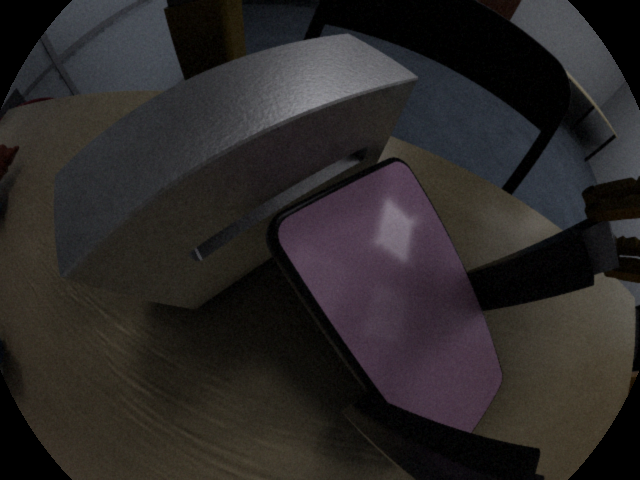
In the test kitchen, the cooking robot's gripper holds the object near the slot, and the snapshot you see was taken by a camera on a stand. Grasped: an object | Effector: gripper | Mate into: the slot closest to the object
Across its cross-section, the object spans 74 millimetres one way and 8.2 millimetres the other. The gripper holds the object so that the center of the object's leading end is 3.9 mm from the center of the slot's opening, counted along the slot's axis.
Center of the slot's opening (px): (287, 197)
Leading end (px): (341, 181)
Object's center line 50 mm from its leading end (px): (407, 290)
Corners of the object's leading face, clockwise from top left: (268, 216), (396, 153), (386, 161), (264, 223)
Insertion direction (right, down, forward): [-0.60, -0.77, 0.21]
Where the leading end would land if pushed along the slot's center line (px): (335, 174)
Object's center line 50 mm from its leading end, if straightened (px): (426, 285)
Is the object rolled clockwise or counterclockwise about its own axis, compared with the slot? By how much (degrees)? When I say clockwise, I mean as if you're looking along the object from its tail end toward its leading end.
Clockwise, 9.4 degrees
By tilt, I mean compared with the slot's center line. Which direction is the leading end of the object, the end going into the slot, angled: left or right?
right
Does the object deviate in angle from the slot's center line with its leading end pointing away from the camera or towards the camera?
Towards
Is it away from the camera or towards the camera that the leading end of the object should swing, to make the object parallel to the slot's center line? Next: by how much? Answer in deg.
Away, 11.5 degrees
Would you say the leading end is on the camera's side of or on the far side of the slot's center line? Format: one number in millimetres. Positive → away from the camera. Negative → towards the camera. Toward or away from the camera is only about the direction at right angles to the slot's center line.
12.3
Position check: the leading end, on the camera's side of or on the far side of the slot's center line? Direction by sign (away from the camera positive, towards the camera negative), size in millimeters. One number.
12.3
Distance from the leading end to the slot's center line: 22.3 mm
